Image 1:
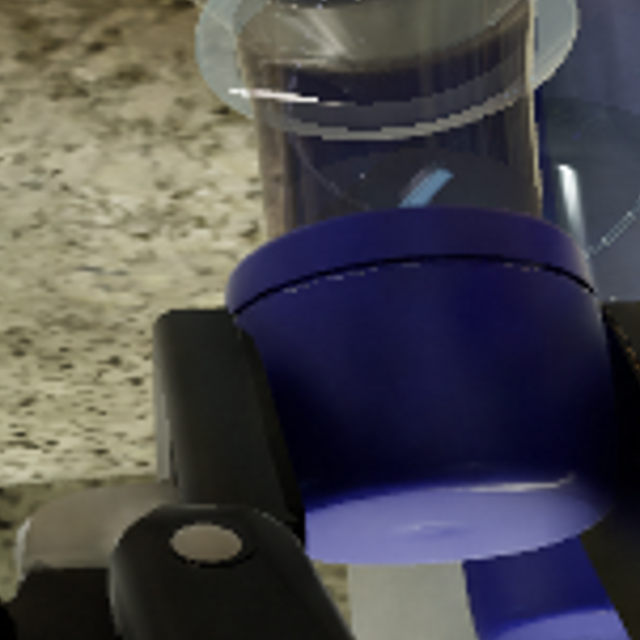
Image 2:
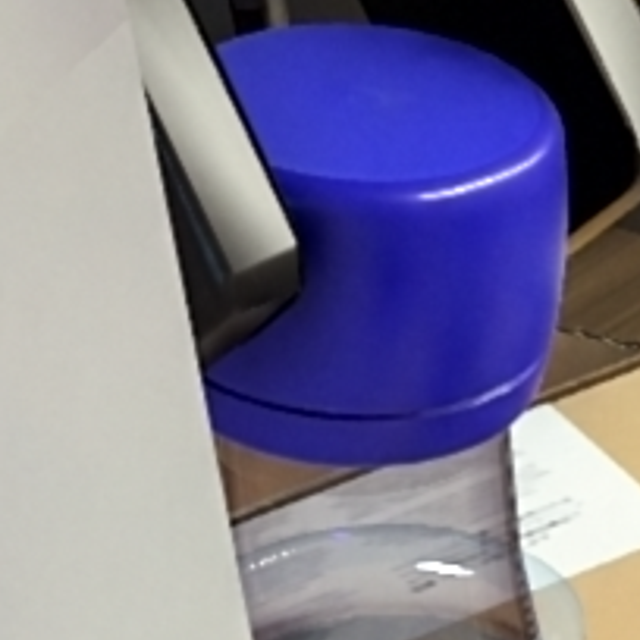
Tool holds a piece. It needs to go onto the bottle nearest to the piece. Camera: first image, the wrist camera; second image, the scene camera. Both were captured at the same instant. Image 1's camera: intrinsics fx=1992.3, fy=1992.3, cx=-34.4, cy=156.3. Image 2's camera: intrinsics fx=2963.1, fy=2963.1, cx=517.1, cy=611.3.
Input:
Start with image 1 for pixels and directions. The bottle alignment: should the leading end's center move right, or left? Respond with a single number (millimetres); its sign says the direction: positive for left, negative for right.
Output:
-1

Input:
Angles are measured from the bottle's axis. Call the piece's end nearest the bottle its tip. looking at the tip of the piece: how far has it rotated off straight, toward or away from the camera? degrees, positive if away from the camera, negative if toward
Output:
-8°
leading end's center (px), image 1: (400, 269)
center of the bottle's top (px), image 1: (402, 220)
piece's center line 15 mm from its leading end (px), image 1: (421, 445)
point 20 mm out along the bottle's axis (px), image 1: (424, 441)
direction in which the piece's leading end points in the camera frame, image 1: [-0.02, -0.91, 0.41]
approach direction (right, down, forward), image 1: [0.03, -0.86, 0.52]
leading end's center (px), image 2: (347, 367)
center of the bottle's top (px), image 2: (358, 421)
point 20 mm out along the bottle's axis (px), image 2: (341, 174)
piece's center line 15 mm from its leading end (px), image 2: (357, 186)
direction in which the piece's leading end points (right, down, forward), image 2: [-0.08, 0.82, 0.57]
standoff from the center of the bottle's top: 5 mm
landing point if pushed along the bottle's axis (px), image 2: (351, 423)
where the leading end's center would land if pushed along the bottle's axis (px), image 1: (395, 219)

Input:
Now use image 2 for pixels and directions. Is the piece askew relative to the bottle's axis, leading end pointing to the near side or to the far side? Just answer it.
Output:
far side

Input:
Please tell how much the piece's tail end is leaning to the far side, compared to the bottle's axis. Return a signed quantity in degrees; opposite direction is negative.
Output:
-4
